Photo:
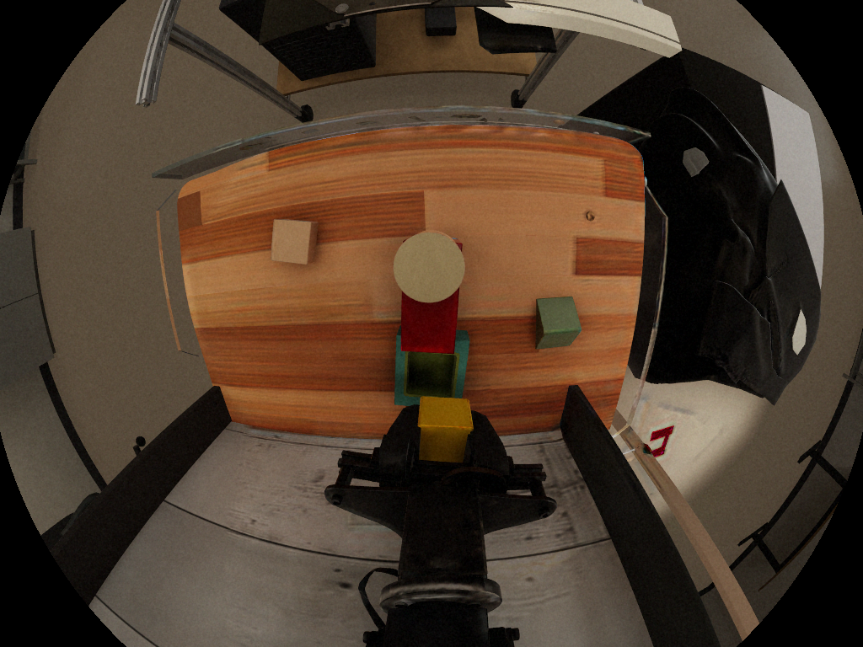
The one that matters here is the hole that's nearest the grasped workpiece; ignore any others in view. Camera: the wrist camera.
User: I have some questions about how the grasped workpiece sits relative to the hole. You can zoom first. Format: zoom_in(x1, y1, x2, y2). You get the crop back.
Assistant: zoom_in(340, 330, 490, 480)
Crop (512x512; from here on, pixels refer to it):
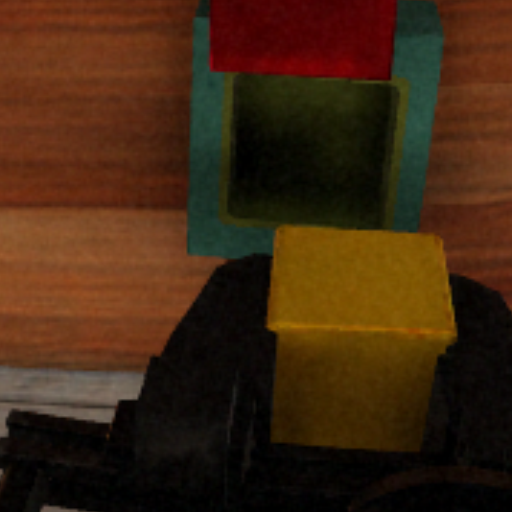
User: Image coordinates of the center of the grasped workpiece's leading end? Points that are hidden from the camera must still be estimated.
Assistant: [352, 295]
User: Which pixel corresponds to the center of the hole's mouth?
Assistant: [311, 154]
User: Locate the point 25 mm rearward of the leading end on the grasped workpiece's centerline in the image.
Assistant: [354, 385]
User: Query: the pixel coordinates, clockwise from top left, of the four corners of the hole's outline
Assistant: [233, 72], [400, 85], [383, 229], [226, 217]
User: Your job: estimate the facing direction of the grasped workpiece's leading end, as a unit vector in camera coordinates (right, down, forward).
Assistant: [0.02, -0.32, 0.95]
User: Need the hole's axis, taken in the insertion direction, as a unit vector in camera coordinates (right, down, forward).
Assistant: [0.02, -0.31, 0.95]
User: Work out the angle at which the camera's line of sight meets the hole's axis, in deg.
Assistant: 27.9 degrees
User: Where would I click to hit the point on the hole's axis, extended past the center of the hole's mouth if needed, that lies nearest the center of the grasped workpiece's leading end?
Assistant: [305, 245]
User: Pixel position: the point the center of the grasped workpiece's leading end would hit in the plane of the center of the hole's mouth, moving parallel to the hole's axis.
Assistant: [351, 199]
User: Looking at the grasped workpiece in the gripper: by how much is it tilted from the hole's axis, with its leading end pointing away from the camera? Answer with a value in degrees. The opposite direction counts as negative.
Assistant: -0.6
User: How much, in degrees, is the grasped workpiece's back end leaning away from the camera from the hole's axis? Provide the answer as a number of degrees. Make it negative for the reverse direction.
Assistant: 0.6
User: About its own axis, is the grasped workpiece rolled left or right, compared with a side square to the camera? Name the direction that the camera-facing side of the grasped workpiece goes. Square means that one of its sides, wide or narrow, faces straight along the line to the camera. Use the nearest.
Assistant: Right
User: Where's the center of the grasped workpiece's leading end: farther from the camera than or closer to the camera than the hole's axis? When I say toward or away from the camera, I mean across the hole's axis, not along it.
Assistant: Farther
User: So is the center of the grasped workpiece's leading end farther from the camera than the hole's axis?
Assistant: Yes
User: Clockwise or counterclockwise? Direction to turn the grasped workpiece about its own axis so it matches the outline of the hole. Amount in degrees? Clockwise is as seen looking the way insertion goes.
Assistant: Clockwise, 0.5 degrees
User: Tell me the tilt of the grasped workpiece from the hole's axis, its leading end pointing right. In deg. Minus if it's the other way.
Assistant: -0.3
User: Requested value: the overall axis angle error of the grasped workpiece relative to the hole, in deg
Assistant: 0.6 degrees
